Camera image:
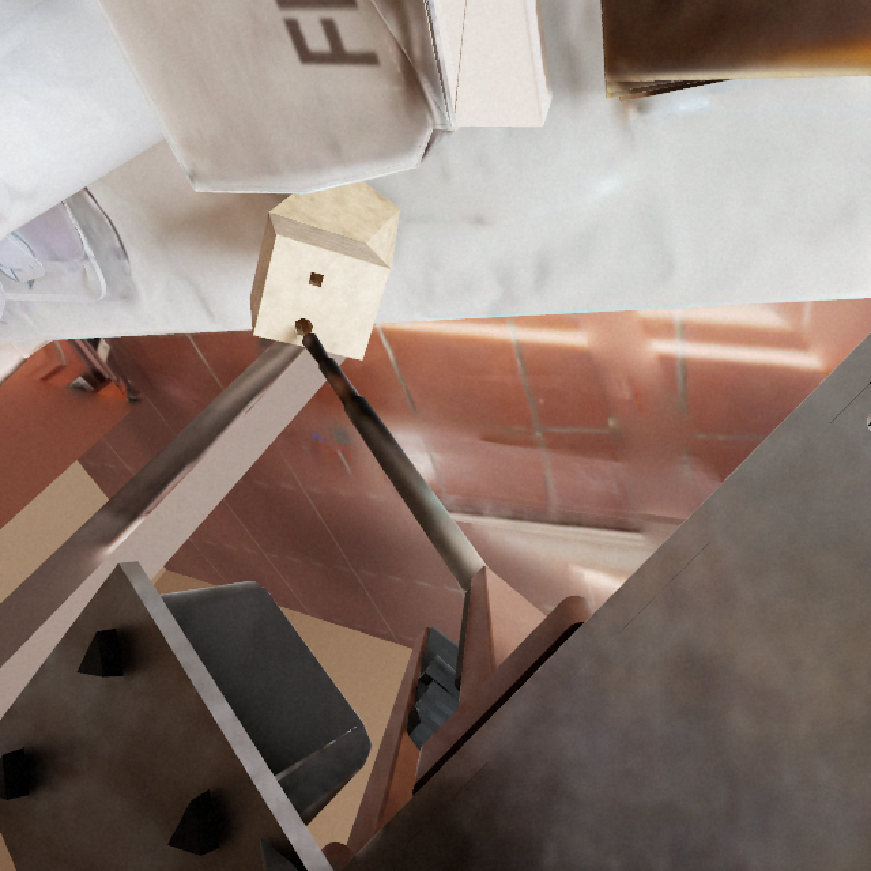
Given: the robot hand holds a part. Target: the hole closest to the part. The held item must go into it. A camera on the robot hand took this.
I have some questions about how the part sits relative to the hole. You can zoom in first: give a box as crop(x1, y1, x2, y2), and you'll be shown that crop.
crop(250, 280, 390, 420)
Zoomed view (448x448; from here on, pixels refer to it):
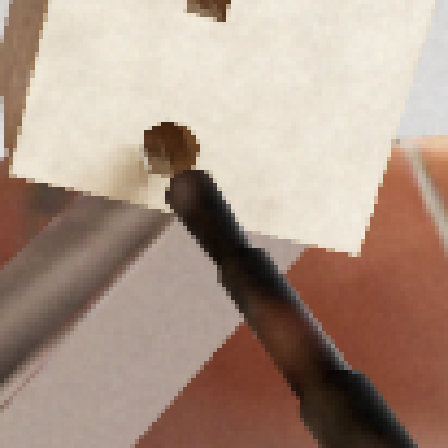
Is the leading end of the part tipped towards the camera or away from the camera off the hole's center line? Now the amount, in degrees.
14° towards
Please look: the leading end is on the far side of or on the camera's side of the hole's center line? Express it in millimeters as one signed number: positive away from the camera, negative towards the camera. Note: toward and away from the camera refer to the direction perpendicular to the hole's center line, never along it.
1.7
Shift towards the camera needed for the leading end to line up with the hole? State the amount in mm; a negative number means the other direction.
1.7
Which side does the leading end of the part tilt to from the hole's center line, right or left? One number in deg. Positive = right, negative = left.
-10
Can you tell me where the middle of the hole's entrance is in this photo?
(169, 150)
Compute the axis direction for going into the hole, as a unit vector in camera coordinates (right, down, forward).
[-0.29, -0.47, 0.83]
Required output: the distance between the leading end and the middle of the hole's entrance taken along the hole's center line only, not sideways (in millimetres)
10.6
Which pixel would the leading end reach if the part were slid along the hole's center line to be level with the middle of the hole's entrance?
(179, 160)
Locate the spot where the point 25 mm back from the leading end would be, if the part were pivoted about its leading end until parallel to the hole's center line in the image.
(212, 263)
